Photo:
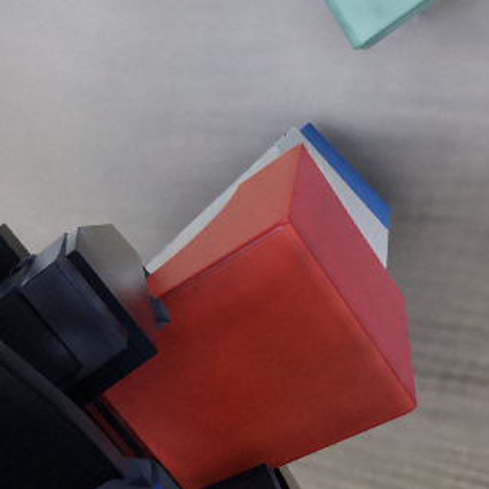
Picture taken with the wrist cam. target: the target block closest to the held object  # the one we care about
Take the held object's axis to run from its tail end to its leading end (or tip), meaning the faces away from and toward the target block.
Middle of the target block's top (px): (205, 313)
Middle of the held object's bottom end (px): (193, 317)
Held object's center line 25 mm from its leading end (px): (161, 402)
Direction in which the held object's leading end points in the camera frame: [0.27, -0.52, 0.81]
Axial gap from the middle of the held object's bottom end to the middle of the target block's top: 18 mm
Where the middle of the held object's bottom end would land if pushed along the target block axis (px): (218, 285)
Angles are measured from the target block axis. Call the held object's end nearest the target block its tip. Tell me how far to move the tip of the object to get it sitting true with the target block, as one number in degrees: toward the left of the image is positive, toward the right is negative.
-5°
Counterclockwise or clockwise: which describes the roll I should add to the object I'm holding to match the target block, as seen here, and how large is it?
Counterclockwise, 9°.
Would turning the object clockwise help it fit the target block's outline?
No.
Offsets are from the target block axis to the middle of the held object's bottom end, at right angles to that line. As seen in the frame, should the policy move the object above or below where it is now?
Below
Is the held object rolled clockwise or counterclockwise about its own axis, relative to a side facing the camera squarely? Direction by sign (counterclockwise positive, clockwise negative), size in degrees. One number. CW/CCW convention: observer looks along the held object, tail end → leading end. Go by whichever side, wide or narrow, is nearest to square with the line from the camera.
-35
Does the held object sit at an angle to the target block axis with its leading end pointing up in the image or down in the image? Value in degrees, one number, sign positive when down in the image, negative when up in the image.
-9
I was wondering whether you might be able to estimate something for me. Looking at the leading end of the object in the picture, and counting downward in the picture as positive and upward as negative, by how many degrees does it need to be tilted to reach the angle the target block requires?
+9°
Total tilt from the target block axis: 10°
